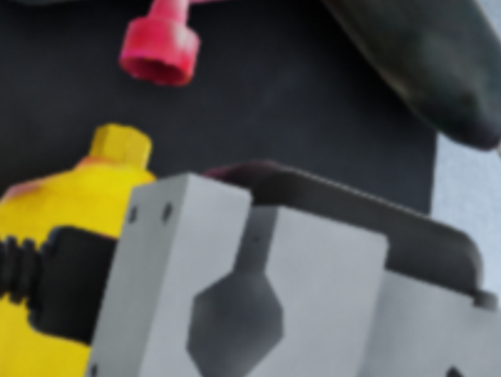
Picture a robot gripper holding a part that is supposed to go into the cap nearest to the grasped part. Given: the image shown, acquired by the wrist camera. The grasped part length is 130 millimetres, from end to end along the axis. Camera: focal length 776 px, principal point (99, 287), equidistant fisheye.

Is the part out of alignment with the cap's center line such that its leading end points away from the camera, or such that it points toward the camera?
away
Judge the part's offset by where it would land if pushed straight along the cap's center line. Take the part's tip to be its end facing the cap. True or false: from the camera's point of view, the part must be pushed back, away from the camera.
False
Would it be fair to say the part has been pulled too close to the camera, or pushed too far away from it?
pushed
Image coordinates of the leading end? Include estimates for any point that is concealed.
(123, 137)
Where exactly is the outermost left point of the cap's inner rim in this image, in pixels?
(124, 62)
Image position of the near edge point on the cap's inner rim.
(158, 59)
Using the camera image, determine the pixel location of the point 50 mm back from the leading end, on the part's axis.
(78, 316)
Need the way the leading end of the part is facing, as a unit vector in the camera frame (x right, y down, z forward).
[0.24, -0.95, 0.20]
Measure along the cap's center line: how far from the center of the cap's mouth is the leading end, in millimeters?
19.3 mm
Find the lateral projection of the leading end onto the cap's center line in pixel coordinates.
(137, 137)
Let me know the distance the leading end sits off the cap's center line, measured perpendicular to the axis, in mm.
5.4 mm
